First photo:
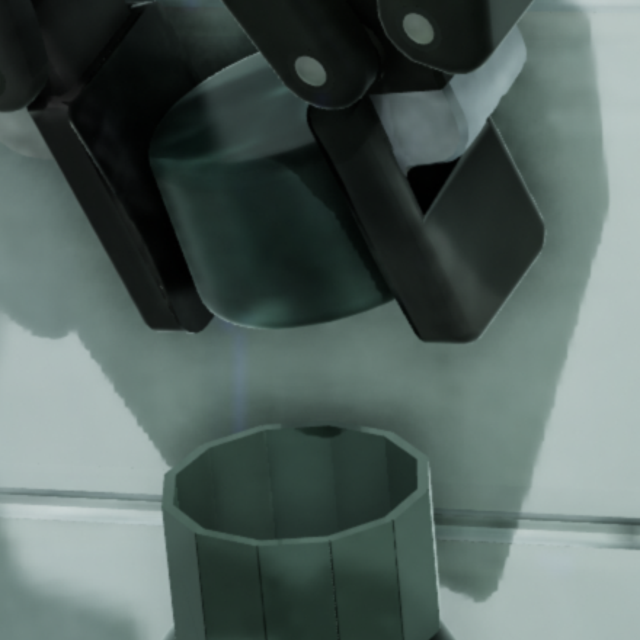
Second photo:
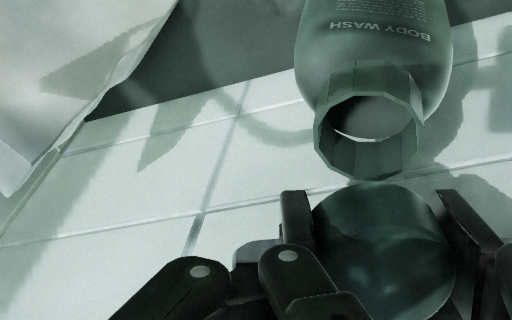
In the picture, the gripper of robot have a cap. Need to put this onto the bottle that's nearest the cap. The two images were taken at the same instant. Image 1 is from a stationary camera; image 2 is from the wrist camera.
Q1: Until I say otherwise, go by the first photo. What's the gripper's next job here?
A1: Swing the cap's rear end 13.9 deg to the right, pivoting on its leading end. Shift the cap 9.1 mm to the left and 15.4 mm toward the viewer. Then slide it straight on.
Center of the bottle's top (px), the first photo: (294, 481)
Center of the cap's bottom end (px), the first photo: (348, 259)
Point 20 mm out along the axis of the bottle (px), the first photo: (279, 332)
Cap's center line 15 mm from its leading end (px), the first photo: (308, 154)
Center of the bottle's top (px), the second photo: (367, 138)
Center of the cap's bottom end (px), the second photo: (368, 232)
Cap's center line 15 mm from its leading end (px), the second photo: (378, 265)
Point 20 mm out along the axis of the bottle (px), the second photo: (366, 180)
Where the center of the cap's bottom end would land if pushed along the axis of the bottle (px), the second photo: (369, 185)
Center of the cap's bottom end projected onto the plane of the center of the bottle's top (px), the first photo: (363, 418)
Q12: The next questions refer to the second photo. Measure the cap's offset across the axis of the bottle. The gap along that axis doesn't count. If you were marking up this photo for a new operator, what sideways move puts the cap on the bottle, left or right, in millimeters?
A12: Left, 0.8 mm
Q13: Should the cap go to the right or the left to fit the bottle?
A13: It should go to the left.
